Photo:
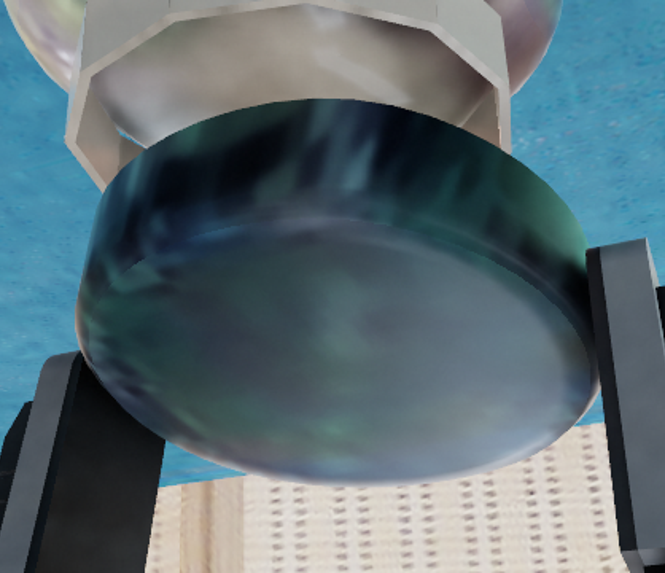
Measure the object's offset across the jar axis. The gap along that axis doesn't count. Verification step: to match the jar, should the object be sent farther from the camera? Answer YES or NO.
NO
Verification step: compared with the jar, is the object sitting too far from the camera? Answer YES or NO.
YES
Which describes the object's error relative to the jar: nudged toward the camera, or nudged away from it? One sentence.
It's nudged away from the camera.
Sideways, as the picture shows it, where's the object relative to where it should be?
Too far right
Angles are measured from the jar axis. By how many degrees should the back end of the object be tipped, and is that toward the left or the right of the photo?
4.4°, toward the right.
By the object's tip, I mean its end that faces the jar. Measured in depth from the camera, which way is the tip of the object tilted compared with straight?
Away from the camera
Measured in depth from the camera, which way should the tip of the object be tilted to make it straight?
Toward the camera
